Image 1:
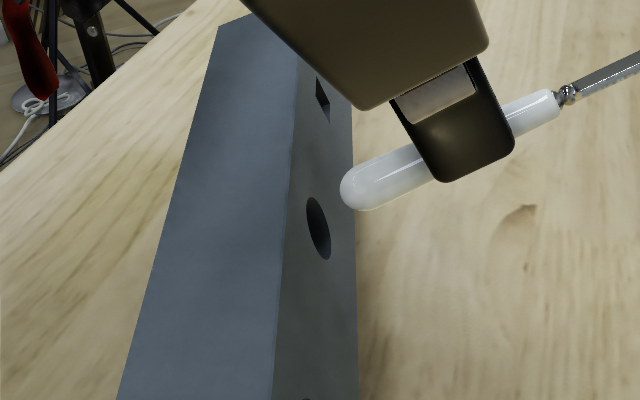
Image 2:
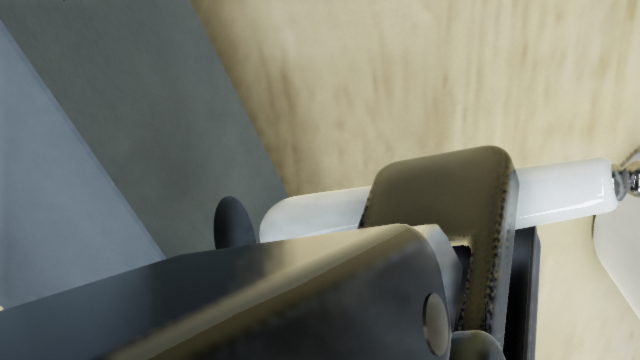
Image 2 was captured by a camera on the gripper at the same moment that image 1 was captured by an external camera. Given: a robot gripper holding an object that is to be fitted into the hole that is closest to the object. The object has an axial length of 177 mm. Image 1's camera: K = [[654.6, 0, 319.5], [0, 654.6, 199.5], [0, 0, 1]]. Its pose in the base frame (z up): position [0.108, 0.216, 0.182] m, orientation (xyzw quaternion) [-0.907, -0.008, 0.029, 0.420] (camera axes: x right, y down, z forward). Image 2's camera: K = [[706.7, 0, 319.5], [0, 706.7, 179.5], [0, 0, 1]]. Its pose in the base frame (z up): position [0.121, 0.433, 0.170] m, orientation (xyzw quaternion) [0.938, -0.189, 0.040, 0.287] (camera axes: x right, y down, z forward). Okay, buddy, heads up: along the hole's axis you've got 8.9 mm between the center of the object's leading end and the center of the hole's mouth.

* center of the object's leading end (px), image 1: (342, 197)
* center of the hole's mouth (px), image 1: (319, 228)
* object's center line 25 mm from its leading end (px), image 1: (424, 160)
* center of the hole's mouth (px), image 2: (236, 242)
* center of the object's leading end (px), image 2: (264, 238)
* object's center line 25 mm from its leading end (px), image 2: (388, 219)
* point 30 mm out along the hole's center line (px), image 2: (381, 218)
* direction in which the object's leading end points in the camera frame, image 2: [-0.88, 0.17, 0.45]
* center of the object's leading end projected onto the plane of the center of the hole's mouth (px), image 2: (221, 245)
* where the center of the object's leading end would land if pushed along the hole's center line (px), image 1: (312, 206)
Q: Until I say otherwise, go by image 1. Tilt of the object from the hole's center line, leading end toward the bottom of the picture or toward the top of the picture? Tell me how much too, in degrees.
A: down, 8 deg
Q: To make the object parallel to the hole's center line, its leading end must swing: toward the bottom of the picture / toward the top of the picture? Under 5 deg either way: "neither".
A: up
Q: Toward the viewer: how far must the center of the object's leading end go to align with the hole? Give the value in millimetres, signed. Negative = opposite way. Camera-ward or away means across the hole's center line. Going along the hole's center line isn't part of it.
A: -0.1
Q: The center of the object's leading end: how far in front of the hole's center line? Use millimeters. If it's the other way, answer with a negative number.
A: 0.1
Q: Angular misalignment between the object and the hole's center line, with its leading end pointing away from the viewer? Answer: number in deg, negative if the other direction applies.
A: 0
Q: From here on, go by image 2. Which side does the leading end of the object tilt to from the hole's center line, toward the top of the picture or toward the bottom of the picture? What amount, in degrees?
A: 0 deg
